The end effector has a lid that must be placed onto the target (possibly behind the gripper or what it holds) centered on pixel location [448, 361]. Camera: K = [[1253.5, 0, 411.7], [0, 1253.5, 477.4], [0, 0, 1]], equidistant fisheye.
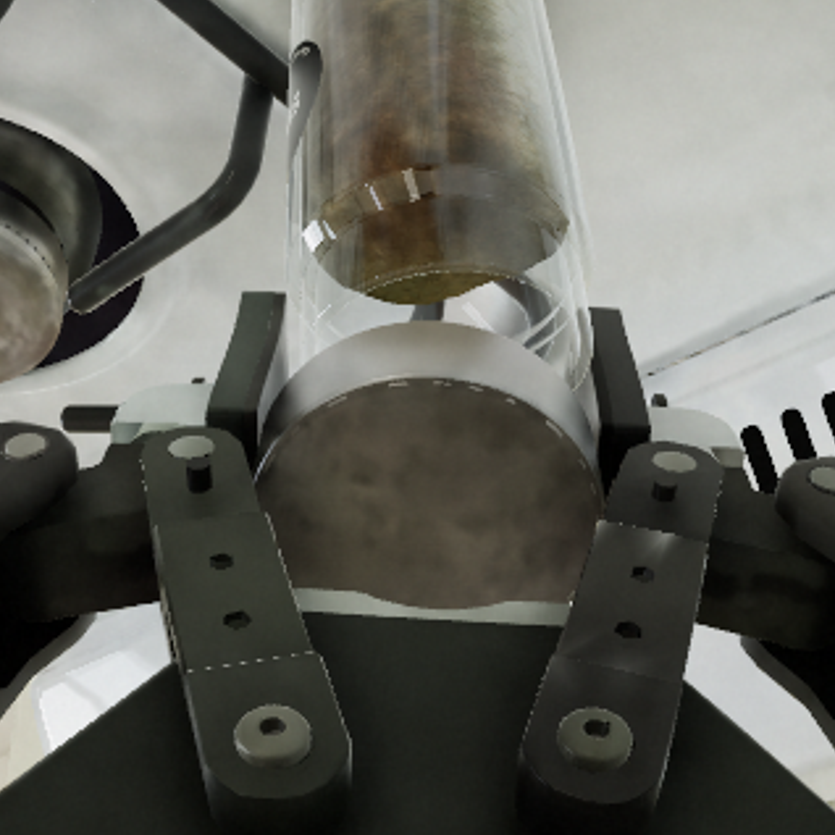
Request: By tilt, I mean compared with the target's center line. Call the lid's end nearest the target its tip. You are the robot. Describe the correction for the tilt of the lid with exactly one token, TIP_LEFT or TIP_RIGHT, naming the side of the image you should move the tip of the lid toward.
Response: TIP_LEFT
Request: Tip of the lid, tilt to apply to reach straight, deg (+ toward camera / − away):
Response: 23°
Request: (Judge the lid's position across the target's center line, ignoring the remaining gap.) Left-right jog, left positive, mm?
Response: -3.9 mm
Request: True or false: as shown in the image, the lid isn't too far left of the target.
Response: False
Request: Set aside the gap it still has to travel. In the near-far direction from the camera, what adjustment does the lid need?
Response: Move it nearer the camera.
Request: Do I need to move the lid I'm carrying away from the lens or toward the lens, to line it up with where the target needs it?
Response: I need to move it toward the lens.
